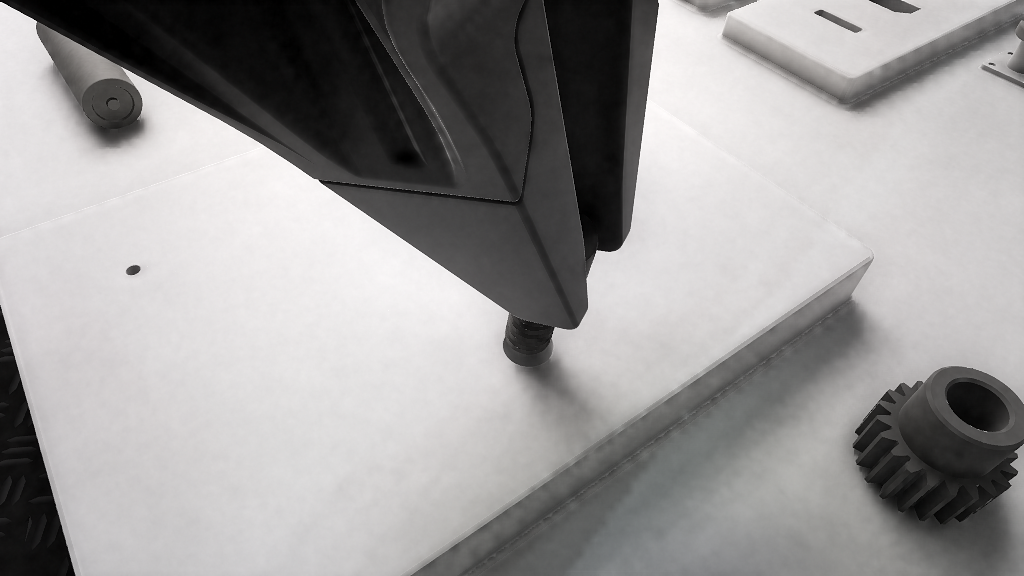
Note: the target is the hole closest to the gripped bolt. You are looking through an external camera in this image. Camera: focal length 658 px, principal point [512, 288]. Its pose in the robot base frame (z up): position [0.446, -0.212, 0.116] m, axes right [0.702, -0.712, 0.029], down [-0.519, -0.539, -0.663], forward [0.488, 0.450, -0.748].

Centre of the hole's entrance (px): [528, 345]
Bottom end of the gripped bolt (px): [527, 335]
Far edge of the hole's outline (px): [529, 325]
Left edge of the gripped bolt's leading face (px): [504, 332]
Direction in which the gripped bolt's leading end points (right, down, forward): [-0.12, 0.58, 0.81]
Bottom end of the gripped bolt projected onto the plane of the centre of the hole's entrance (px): [526, 345]

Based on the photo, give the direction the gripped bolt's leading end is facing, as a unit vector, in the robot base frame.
[0.01, 0.14, -0.99]

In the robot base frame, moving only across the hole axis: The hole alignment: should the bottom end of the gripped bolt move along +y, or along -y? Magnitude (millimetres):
0.2 mm -y

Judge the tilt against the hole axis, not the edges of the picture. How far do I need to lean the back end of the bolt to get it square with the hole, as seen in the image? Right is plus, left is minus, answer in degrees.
-6°

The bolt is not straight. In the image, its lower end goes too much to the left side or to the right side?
left

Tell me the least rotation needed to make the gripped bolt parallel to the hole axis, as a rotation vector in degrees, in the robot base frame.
[-8, 0, 0]

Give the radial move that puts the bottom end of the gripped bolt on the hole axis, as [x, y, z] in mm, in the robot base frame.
[0.2, -0.2, 0.0]
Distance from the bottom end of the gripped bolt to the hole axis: 0.3 mm
